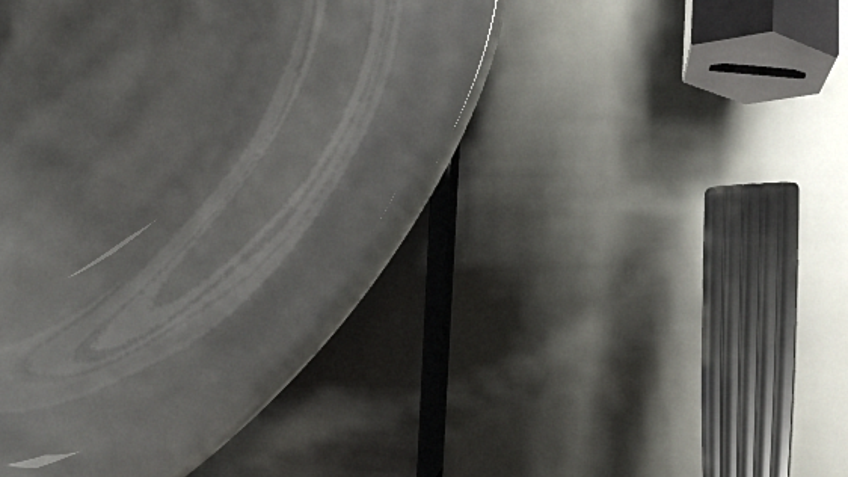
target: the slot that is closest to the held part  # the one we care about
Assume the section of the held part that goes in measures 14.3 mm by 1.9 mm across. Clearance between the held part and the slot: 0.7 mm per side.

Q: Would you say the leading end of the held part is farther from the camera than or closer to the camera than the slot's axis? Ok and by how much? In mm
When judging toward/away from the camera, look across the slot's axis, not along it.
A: closer, 6 mm
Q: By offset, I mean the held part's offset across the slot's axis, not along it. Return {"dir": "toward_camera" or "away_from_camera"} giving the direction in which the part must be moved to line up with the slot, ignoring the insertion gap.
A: {"dir": "away_from_camera"}
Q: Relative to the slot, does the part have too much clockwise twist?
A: No.
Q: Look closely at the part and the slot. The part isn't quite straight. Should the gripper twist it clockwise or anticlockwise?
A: clockwise
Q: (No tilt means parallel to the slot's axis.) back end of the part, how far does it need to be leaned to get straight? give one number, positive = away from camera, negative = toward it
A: +2°
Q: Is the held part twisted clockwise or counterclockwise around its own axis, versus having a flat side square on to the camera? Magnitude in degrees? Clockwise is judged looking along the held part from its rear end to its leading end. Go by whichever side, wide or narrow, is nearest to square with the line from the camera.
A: counterclockwise, 11°
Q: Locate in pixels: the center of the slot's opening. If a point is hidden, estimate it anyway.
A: (758, 70)
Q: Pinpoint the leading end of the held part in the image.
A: (751, 183)
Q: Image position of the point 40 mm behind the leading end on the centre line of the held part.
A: (746, 453)
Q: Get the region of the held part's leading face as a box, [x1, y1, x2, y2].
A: [706, 179, 799, 188]
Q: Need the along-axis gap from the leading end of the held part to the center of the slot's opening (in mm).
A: 22 mm
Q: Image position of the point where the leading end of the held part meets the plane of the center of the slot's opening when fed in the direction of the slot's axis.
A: (755, 51)
